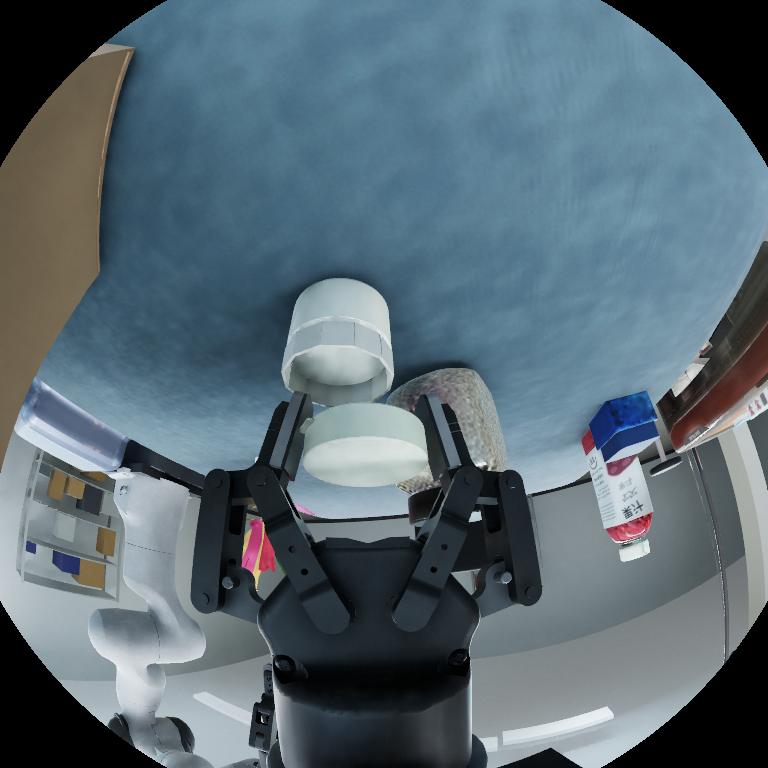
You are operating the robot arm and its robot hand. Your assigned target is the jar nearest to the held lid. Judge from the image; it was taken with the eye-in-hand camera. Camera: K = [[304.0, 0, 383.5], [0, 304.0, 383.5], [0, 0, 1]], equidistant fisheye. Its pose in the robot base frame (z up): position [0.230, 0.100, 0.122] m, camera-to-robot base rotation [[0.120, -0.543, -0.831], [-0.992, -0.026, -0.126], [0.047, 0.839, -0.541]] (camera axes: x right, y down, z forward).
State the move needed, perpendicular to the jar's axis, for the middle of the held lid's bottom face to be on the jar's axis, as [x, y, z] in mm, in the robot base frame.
[10.2, 12.9, 0.0]

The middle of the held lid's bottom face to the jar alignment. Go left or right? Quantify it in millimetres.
Left, 12.7 mm

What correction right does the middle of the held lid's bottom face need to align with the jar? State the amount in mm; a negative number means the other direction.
-12.7

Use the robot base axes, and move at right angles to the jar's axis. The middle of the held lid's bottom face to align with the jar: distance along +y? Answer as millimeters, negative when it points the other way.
12.9

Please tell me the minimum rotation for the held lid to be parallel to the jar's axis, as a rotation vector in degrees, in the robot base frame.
[1, -5, 0]

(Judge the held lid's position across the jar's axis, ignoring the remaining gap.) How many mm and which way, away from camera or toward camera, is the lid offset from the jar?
10.4 mm away from the camera.

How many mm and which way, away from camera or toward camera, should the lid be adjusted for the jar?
10.4 mm toward the camera.

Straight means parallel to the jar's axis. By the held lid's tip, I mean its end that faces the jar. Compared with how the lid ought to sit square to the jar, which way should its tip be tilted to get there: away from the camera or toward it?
Toward it

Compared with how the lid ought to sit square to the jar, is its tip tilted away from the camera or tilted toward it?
Away from the camera

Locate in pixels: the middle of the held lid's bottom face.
(364, 435)

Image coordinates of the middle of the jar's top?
(337, 381)

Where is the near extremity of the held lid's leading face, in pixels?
(367, 401)

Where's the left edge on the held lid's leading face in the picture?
(305, 434)

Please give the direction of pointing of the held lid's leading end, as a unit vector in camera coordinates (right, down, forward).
[-0.05, -0.79, 0.61]

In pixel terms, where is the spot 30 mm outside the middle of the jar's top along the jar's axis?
(335, 442)

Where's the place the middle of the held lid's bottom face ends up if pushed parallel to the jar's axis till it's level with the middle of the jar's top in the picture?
(364, 393)

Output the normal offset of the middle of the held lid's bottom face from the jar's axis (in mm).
16.4 mm
